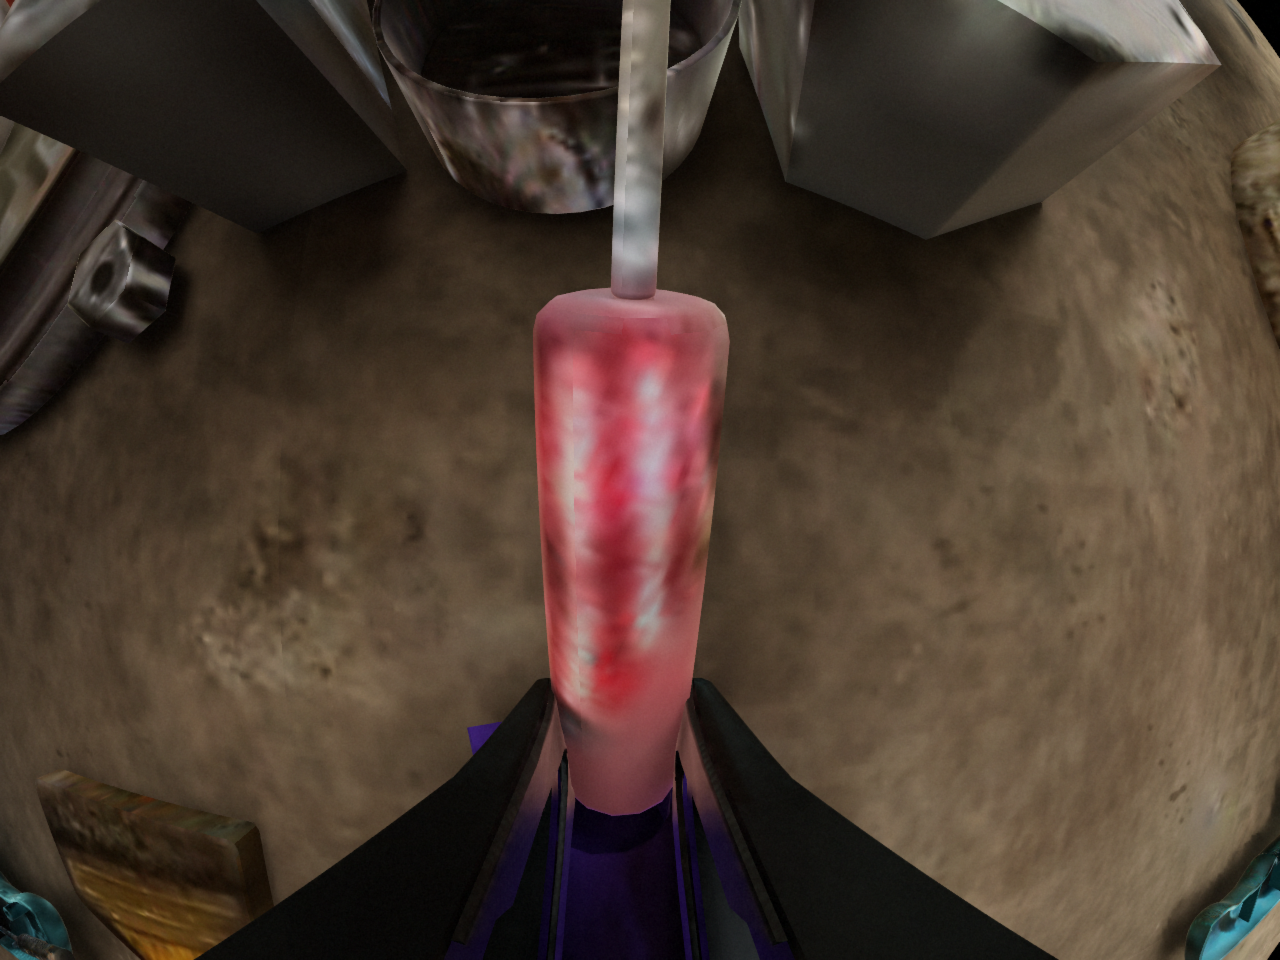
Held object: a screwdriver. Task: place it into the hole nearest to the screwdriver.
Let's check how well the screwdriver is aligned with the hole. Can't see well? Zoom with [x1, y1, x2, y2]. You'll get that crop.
[230, 310, 880, 960]
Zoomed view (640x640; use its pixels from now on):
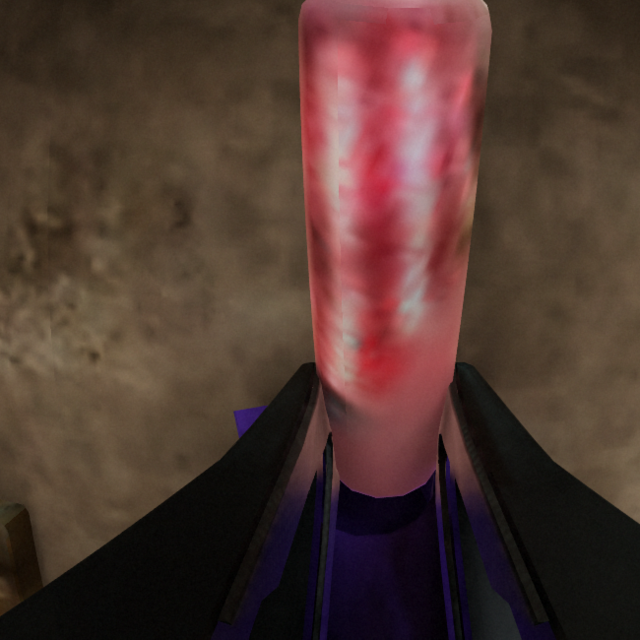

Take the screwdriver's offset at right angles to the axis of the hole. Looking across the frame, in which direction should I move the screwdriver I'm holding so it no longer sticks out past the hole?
To the left.

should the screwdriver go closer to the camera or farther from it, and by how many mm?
closer to the camera, 2.4 mm

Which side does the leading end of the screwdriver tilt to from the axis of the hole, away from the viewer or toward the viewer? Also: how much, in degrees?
1° away

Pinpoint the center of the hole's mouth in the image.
(365, 477)

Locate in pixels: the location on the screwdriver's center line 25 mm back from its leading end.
(385, 369)

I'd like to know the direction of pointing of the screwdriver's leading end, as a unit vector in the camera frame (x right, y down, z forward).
[-0.04, 0.89, 0.46]

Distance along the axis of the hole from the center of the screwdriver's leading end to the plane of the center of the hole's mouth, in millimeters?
4.1 mm

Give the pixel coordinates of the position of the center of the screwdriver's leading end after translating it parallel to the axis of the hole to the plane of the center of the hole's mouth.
(382, 468)

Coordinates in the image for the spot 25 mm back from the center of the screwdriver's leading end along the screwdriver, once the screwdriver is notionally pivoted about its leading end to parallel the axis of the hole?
(388, 367)
